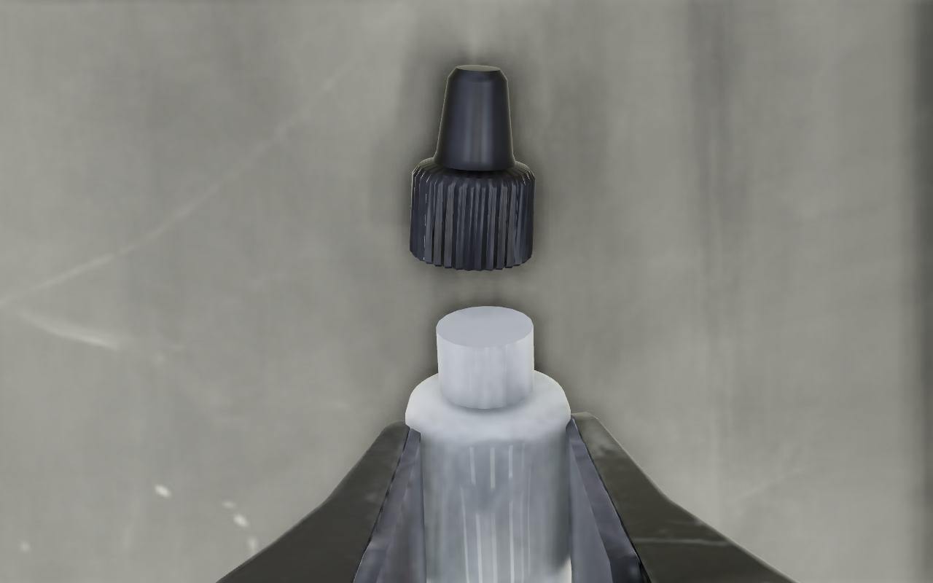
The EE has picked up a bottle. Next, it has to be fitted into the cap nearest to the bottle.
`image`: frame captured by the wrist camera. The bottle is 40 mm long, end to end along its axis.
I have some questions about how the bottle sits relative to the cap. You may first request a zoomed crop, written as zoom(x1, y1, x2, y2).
zoom(210, 63, 730, 583)
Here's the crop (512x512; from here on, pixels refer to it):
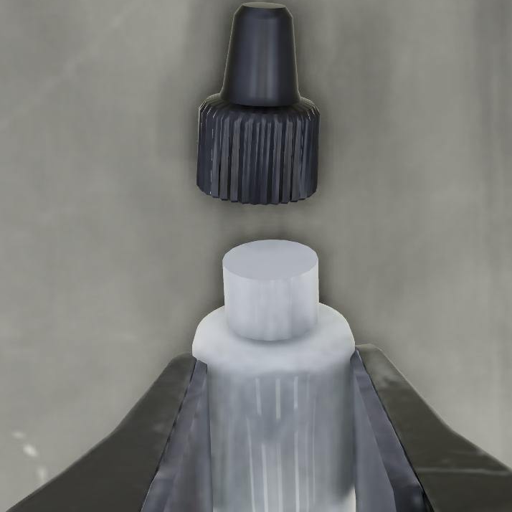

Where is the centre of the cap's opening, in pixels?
[256, 188]

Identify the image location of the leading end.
[270, 259]

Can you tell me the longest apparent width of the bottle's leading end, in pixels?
96 px

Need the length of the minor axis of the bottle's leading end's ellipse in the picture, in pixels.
41 px

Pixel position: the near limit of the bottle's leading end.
[269, 280]

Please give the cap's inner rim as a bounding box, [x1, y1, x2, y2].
[208, 174, 305, 203]

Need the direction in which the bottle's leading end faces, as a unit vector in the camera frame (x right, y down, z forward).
[-0.04, -0.92, -0.40]

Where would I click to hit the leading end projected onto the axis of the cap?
[254, 232]

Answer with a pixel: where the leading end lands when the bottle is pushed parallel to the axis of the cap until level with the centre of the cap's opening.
[272, 212]

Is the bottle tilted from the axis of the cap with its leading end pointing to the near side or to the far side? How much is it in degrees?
near side, 5 degrees

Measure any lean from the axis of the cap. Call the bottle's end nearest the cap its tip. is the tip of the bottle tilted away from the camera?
no

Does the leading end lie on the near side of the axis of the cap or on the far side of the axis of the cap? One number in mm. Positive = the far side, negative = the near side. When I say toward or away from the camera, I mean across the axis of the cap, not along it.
-9.7

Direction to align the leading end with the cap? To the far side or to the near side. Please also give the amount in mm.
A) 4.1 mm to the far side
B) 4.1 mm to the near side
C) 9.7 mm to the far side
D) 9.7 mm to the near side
C
